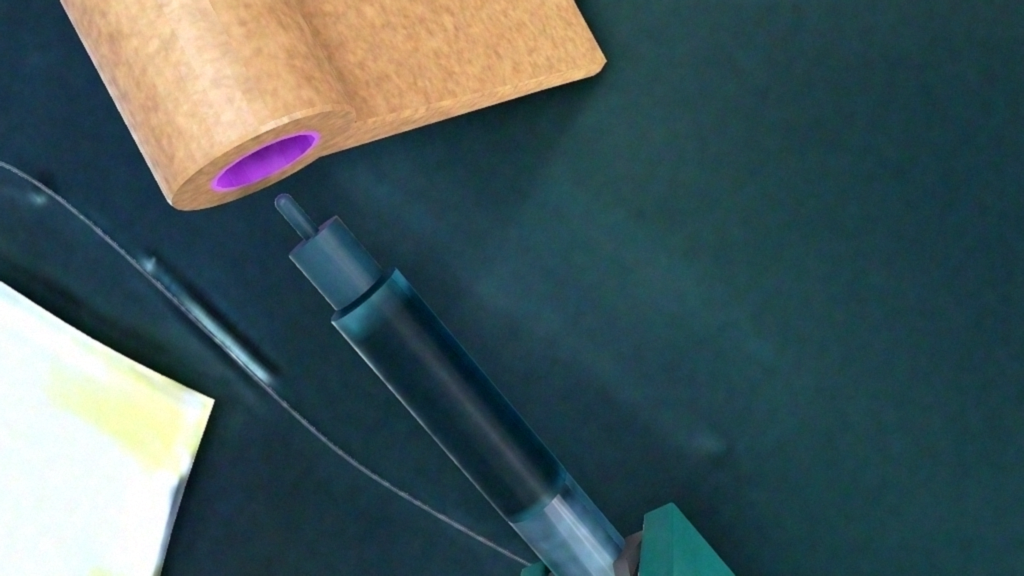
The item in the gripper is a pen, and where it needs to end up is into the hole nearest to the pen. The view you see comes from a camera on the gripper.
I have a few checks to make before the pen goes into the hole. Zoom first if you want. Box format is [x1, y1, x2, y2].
[90, 0, 600, 510]
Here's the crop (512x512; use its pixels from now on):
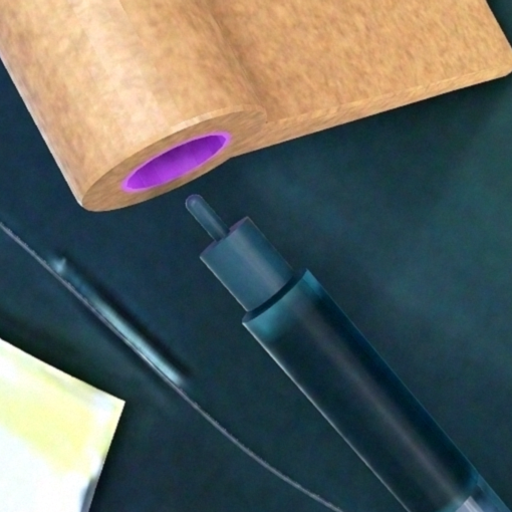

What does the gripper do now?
Swing the pen's back end 13 degrees to the left and 14 degrees nearer to the camera, pivoting on its leading end. Shift the pen 2.0 mm further from the camera. Then push it straight in.

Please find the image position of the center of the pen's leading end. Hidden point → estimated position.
(188, 196)

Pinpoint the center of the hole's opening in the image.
(176, 162)

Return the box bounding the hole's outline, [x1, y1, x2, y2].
[126, 135, 225, 188]

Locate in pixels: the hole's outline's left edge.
(127, 186)

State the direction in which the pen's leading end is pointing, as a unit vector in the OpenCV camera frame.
[-0.61, -0.75, -0.26]

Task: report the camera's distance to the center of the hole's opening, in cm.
11.1 cm

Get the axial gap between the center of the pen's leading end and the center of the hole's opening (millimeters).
4.3 mm

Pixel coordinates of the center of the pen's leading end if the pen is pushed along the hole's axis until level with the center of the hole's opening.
(169, 160)

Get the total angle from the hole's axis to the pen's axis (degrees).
19 degrees
